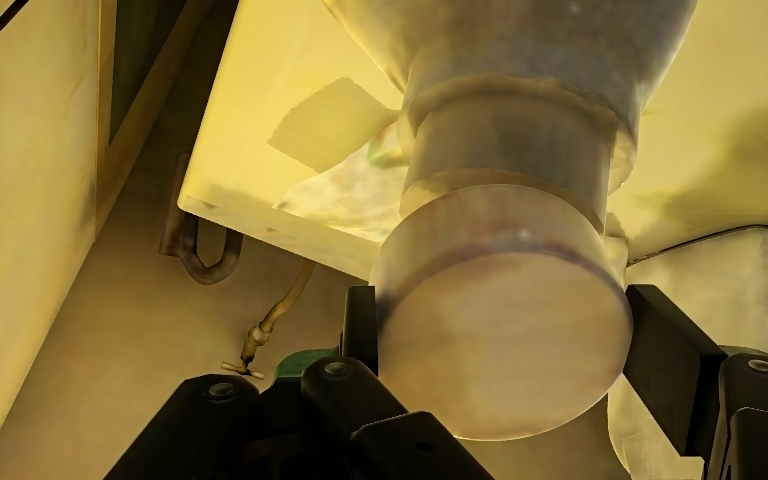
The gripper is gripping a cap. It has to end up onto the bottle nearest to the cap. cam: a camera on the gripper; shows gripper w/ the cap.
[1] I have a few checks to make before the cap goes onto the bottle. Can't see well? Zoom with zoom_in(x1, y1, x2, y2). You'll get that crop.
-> zoom_in(390, 70, 740, 420)
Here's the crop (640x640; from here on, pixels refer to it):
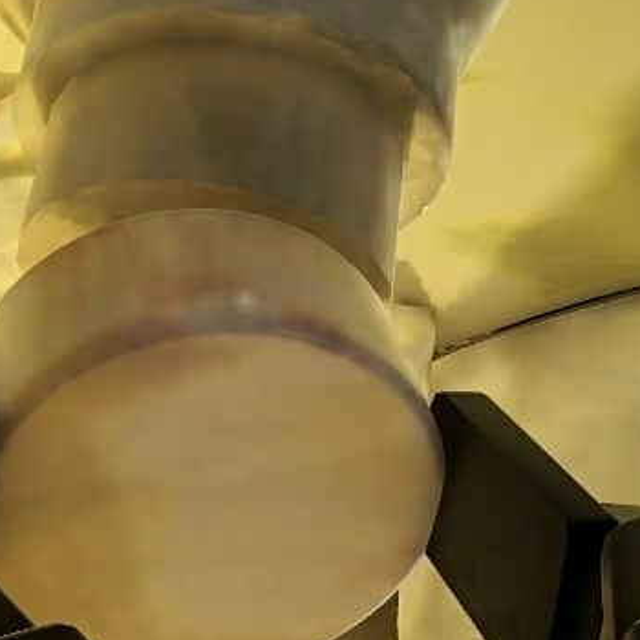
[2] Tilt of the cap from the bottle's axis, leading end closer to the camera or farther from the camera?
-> farther
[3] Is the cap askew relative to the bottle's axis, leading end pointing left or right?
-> left
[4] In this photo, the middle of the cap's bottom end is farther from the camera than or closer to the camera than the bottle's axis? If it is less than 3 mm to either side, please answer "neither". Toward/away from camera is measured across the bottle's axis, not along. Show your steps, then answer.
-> Leading end at (176, 393), bottle at (197, 288)
Gap along the axis ≈ 17.4 mm
Pushed straight on, it lands at (195, 289)
Its miss has a component of 1.2 px farther from the camera
Scale that way ≈ 3.31 px/mm
Offset = 1.2 / 3.31 = 0.4 mm
So: neither
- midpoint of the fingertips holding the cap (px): (193, 446)
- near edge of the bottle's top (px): (216, 183)
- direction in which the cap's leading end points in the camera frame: [-0.02, -0.55, 0.84]
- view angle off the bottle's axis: 60°
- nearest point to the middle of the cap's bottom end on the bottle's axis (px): (178, 393)
